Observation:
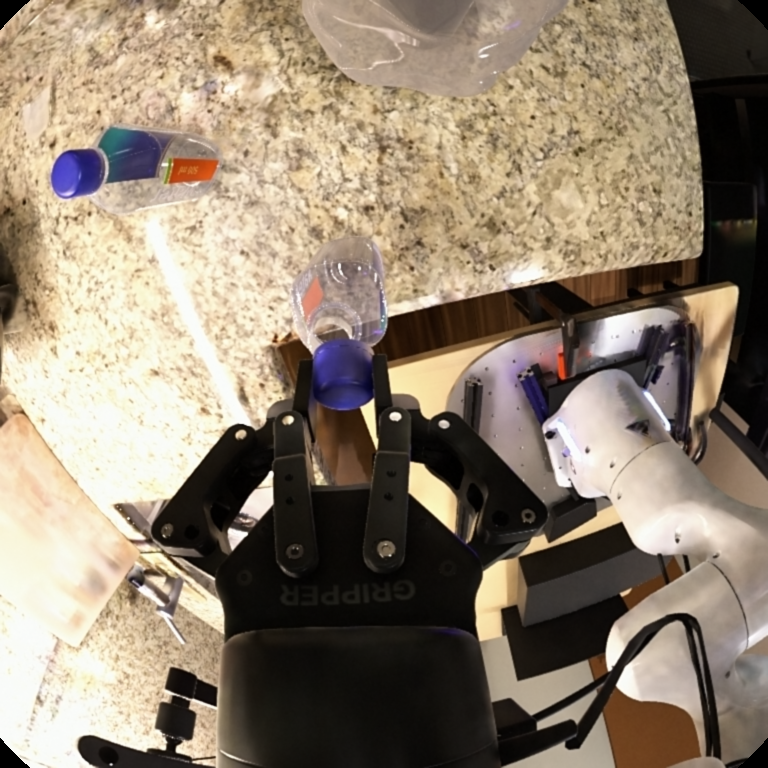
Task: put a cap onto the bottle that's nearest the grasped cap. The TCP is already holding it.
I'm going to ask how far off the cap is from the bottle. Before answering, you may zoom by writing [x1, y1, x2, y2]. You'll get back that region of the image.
[260, 280, 410, 430]
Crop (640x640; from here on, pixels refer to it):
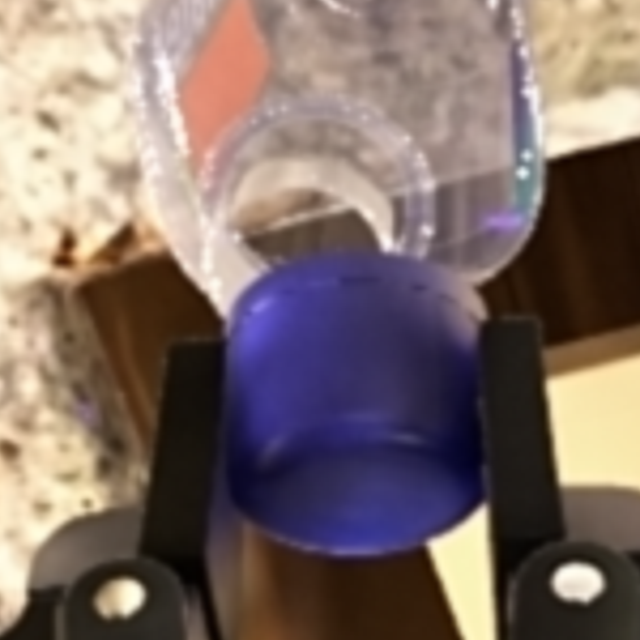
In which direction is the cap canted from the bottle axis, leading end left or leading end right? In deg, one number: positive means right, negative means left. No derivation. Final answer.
-10
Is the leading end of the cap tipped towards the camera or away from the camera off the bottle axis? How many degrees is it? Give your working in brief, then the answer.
Leading end at (356, 327)
20 mm back along its center line: (360, 477)
If it were straight, that would be at (342, 415)
The difference has a component of 70.3 px away from the camera
At about 7.82 px/mm, that's 70.3 / 7.82 = 9.0 mm
Its back end leans asin(9.0 / 20) = 27° that way, so its leading end points towards the camera
Final answer: 27 degrees towards
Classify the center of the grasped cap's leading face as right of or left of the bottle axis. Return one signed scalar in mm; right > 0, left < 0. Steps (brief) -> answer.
Leading end at (356, 327), bottle at (300, 266)
Gap along the axis ≈ 15.6 mm
Pushed straight on, it lands at (365, 270)
Its miss has a component of 64.8 px right
Scale that way ≈ 7.91 px/mm
Offset = 64.8 / 7.91 = 8.2 mm
Final answer: 8.2
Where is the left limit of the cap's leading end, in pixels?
(225, 320)
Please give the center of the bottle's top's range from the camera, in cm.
19.5 cm
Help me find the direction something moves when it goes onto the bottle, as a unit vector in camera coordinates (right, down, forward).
[-0.02, -0.53, 0.85]
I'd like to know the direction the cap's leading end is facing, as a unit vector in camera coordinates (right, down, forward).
[-0.08, -0.87, 0.49]
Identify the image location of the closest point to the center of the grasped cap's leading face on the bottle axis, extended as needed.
(286, 323)
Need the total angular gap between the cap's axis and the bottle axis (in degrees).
29
